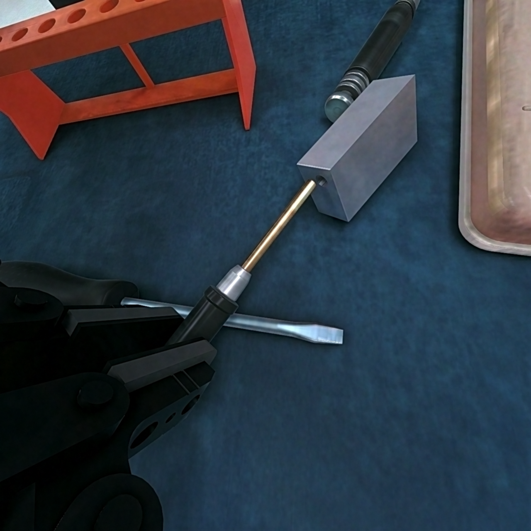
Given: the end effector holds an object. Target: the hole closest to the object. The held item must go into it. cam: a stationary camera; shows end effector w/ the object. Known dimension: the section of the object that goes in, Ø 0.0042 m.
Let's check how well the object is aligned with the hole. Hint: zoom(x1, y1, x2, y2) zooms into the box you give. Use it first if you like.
zoom(260, 120, 370, 230)
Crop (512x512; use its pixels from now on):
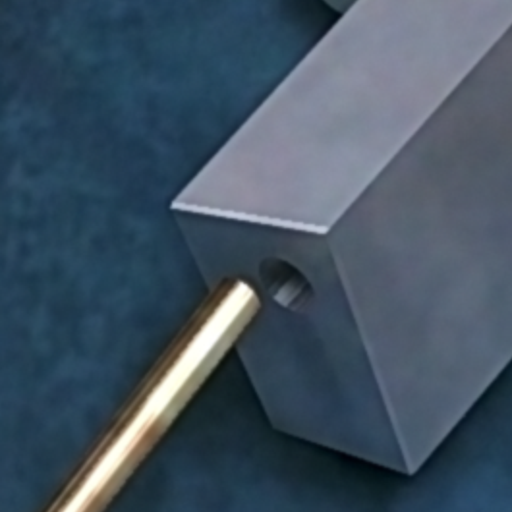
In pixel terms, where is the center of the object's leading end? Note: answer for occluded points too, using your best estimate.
(246, 286)
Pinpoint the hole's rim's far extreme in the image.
(274, 299)
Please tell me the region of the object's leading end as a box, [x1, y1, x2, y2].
[226, 268, 267, 305]
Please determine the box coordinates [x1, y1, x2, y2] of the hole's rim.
[258, 257, 316, 313]
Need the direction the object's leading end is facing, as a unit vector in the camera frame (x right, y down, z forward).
[0.61, -0.79, 0.09]
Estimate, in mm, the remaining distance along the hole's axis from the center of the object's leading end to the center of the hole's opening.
4 mm
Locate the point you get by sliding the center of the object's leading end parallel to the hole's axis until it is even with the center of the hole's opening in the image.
(275, 254)
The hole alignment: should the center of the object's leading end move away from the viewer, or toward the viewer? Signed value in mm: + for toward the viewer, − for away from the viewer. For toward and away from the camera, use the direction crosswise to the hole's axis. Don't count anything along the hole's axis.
-2
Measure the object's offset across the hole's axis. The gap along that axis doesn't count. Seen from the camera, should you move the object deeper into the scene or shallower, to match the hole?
Deeper
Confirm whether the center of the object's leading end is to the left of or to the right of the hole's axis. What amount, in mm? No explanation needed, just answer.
left, 3 mm
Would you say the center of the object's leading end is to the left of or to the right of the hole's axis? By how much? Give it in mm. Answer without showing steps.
left, 3 mm
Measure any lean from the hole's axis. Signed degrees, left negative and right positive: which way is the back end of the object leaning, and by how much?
+4°
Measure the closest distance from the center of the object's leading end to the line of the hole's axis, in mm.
3 mm
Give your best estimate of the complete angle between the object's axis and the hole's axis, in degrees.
4°
